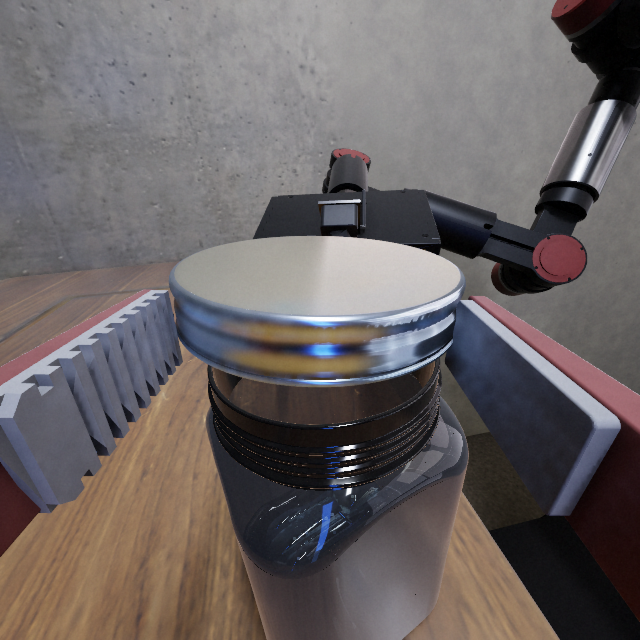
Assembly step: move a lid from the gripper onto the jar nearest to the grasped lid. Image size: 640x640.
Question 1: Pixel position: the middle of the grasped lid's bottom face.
[317, 308]
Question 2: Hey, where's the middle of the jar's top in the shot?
[322, 344]
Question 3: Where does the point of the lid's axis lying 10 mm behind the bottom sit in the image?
[318, 278]
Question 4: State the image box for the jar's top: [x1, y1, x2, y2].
[206, 302, 439, 428]
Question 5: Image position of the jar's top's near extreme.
[328, 428]
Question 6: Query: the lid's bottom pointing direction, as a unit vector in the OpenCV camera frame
[-0.01, 0.90, 0.43]
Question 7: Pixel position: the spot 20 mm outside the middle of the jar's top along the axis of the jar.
[319, 289]
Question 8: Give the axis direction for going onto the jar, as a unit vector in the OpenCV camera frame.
[0.05, 0.90, 0.43]
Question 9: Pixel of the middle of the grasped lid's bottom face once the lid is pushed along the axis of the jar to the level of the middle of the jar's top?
[320, 345]
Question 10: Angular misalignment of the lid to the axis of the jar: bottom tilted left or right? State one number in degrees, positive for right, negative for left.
-4
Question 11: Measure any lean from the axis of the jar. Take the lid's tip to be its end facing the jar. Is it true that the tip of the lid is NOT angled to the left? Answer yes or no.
no
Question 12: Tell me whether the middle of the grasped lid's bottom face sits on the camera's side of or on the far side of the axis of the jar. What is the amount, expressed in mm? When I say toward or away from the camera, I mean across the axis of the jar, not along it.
1 mm to the camera's side
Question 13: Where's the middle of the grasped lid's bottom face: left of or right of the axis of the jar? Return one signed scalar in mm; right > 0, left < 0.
-1
